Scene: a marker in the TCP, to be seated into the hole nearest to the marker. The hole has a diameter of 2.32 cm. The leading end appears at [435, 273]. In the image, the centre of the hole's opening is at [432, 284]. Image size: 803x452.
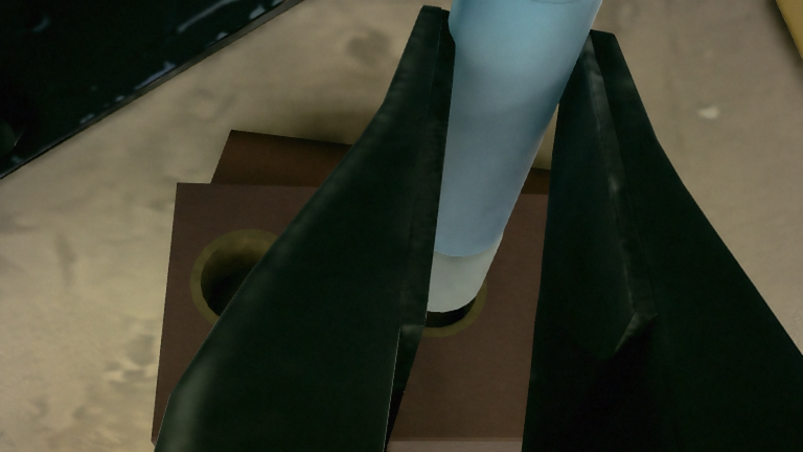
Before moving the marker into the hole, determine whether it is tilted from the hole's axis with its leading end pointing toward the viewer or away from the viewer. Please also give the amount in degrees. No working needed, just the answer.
Toward, 5°

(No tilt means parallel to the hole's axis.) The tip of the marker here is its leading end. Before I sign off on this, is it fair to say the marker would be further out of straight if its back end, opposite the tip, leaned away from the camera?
Yes

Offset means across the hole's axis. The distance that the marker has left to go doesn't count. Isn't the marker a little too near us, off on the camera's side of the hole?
Yes

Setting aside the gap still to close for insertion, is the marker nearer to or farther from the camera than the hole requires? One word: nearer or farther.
nearer

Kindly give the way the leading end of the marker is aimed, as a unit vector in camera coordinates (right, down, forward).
[-0.12, 0.51, 0.85]

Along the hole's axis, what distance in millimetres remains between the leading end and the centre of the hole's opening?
29 mm

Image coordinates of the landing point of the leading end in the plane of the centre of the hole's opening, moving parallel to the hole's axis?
[418, 319]

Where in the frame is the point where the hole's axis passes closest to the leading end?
[450, 234]
